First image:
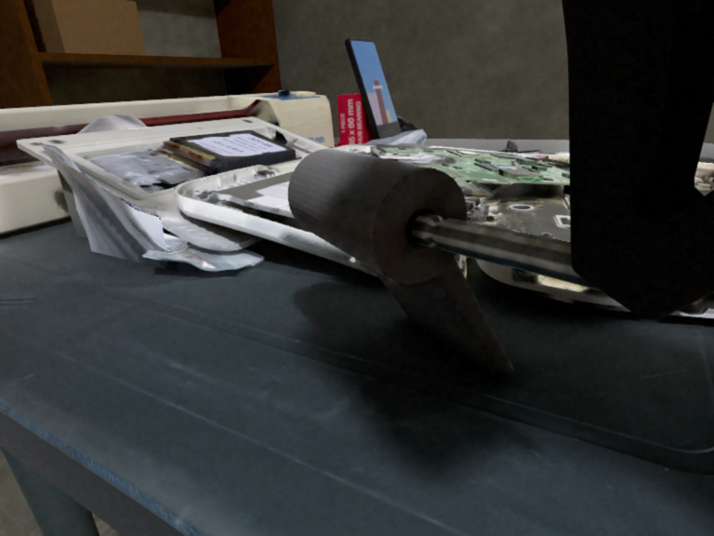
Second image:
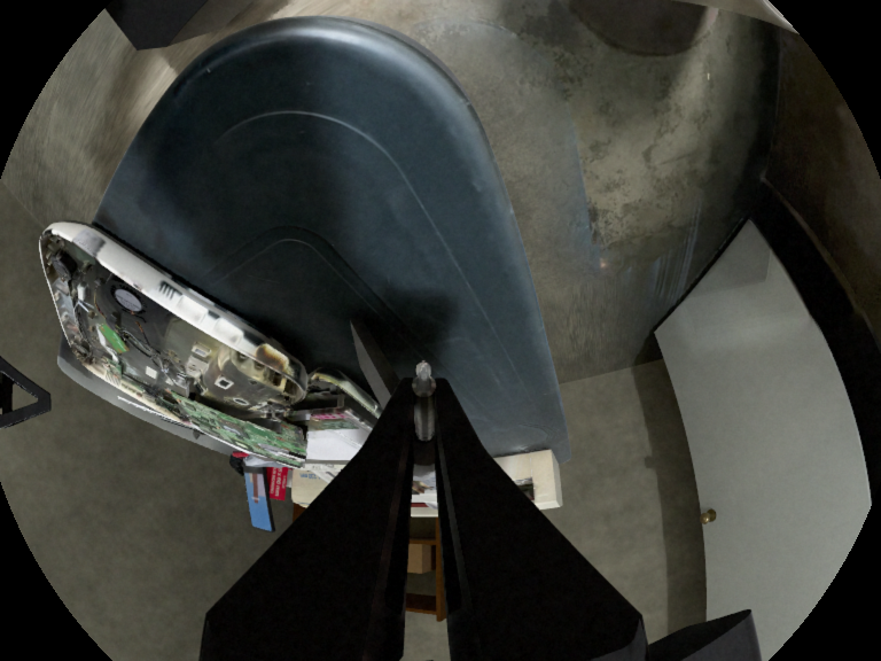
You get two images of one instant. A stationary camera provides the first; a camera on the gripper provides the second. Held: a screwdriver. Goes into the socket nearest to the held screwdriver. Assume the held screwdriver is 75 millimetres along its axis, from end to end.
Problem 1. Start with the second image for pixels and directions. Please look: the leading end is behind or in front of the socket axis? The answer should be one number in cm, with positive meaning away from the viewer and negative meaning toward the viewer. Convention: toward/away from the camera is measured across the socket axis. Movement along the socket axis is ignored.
-0.01
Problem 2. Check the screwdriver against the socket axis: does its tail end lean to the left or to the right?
Left
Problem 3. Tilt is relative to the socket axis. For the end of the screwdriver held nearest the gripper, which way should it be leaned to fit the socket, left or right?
right
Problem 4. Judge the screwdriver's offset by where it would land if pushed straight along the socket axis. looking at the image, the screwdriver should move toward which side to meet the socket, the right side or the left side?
the left side
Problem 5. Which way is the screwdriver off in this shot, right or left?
It's off to the right.
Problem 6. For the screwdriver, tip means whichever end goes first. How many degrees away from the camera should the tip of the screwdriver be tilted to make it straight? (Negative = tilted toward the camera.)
-5°
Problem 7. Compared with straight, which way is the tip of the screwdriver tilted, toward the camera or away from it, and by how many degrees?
Away from the camera, 5°
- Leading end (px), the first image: [421, 228]
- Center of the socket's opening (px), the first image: [422, 228]
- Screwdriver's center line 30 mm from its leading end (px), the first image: [522, 251]
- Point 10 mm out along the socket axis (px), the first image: [448, 238]
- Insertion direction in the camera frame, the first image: [-0.49, -0.31, 0.82]
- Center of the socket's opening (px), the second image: [423, 432]
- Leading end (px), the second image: [425, 432]
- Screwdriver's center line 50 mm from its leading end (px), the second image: [424, 398]
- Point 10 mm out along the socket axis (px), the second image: [425, 425]
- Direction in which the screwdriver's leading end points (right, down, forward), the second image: [-0.04, 0.50, 0.87]
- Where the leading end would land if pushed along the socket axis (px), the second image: [425, 432]
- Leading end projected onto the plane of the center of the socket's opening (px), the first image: [420, 228]
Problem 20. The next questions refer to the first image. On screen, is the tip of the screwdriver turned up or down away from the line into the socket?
down
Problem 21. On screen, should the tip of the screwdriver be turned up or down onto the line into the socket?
up
